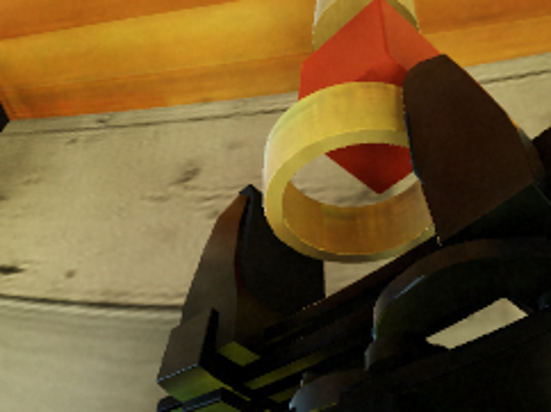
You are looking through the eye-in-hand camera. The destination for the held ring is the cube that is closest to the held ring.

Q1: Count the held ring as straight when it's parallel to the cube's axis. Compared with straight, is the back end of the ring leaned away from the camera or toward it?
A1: Away from the camera
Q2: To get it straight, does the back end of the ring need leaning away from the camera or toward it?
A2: Toward the camera
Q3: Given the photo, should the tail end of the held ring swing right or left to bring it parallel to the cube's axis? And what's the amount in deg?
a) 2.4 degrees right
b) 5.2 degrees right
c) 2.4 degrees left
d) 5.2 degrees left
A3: d
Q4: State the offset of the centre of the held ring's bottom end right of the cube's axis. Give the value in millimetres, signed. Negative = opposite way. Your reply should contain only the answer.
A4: -6.0
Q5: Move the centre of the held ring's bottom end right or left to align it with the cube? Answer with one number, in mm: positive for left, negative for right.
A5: -6.0
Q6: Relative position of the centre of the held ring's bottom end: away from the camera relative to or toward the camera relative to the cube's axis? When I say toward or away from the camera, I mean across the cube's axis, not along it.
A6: away
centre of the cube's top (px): (383, 132)
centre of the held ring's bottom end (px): (357, 155)
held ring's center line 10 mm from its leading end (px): (362, 187)
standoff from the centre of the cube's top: 5.8 mm
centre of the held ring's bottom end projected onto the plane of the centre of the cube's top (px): (357, 139)
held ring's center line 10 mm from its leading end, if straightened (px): (358, 186)
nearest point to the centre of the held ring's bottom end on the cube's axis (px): (384, 148)
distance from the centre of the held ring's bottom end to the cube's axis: 6.3 mm
